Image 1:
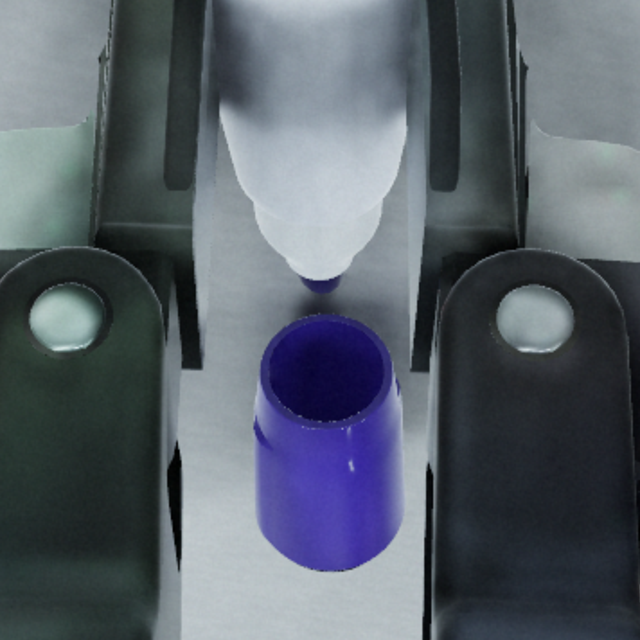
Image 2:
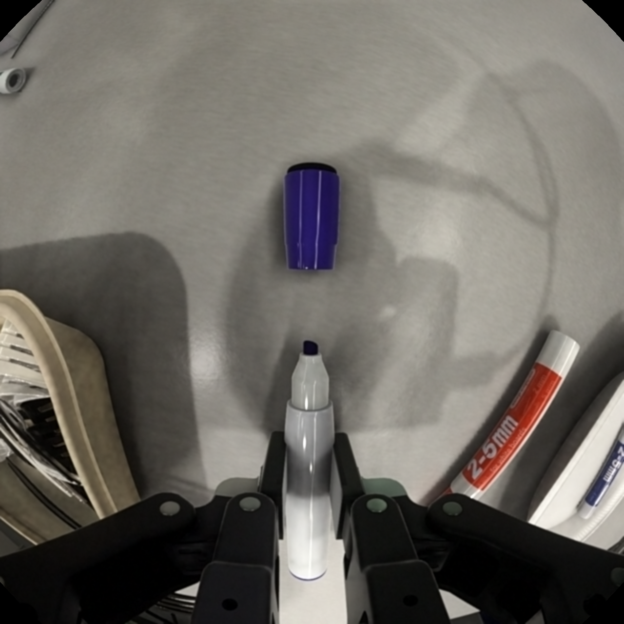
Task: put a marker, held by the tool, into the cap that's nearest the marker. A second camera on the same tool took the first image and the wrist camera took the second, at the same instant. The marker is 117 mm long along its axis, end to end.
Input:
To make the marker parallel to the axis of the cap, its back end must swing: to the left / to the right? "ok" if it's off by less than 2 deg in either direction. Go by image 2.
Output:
ok
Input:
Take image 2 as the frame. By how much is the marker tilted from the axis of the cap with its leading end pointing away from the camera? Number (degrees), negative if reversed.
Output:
4.3
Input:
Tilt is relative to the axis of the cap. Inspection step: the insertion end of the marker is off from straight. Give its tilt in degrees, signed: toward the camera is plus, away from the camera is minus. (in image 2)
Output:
-4.3°
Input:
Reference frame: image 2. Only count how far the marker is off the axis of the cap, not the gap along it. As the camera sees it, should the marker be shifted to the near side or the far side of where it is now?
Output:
the far side
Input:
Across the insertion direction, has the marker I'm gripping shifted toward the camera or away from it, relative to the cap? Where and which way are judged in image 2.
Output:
It has shifted toward the camera.
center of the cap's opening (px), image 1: (326, 370)
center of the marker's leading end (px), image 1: (324, 282)
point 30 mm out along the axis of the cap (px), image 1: (321, 208)
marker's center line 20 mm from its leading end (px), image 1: (321, 174)
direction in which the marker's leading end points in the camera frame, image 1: [0.03, 0.62, 0.79]
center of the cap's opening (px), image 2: (310, 269)
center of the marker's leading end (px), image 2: (309, 339)
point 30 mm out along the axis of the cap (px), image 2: (309, 360)
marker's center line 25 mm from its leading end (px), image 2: (308, 412)
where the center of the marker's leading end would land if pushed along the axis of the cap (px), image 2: (310, 269)
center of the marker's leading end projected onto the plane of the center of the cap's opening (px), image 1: (327, 396)
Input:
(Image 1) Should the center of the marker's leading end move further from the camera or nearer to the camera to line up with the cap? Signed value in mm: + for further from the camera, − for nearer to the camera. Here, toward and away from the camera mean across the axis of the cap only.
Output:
3.2
